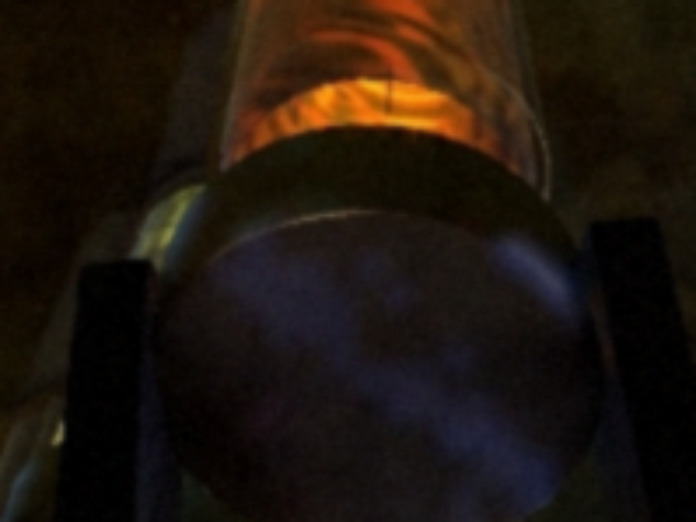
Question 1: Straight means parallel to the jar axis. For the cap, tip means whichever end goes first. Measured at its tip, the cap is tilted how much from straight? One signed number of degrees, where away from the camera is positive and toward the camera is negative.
+5°
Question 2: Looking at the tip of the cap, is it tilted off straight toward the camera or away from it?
Away
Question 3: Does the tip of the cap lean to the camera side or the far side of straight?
It leans to the far side, by 5°.
